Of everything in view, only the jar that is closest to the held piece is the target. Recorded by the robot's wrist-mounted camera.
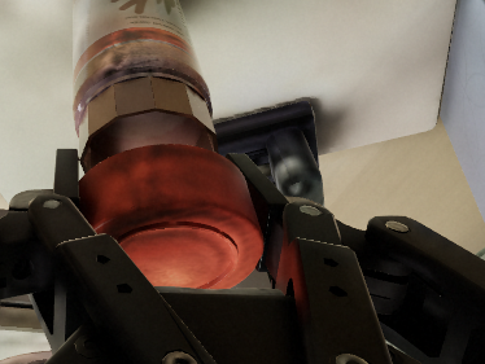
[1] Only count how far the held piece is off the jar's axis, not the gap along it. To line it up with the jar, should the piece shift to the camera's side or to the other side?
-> the other side
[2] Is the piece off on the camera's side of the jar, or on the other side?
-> the camera's side
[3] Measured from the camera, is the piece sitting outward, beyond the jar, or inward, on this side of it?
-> Inward
